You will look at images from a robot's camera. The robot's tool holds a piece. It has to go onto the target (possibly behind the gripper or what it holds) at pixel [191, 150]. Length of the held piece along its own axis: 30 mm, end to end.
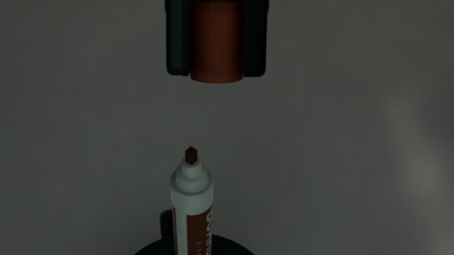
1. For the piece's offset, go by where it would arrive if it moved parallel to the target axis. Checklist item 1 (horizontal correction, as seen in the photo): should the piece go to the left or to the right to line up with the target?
Left

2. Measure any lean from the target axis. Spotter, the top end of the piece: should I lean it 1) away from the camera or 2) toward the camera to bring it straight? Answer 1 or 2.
2
